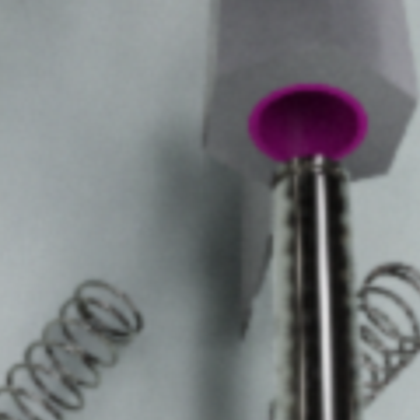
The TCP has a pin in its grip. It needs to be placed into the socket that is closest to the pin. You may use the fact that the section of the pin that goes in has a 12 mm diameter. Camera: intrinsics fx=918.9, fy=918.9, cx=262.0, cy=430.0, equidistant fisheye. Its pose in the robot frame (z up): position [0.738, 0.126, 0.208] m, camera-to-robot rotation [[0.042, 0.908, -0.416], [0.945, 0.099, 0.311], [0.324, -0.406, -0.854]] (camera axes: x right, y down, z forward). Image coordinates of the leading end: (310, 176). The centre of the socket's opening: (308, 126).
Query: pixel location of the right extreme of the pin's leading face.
(348, 174)
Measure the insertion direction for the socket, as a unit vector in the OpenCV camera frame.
[0.00, -0.90, 0.43]
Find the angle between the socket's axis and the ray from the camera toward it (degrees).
46°
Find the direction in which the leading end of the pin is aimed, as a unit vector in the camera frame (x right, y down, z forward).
[-0.01, -0.93, 0.36]
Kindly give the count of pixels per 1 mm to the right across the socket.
6.4
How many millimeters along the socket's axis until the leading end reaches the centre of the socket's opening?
7.2 mm
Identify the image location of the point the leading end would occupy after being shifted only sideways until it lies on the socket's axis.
(309, 159)
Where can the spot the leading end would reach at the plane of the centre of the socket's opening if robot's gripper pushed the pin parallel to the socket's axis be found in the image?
(308, 142)
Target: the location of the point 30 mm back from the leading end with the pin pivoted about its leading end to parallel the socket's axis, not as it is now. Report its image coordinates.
(317, 340)
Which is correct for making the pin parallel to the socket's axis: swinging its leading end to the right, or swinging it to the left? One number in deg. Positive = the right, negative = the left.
0
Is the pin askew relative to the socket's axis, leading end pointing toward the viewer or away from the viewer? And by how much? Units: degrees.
Toward, 4°
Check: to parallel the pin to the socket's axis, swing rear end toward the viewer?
Yes
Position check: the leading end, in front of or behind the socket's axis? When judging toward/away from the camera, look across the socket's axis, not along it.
Behind
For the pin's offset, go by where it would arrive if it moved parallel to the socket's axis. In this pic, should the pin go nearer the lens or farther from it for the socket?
Nearer
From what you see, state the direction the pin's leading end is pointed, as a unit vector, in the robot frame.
[-1.00, 0.01, 0.07]
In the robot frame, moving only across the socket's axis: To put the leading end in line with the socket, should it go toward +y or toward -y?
-y
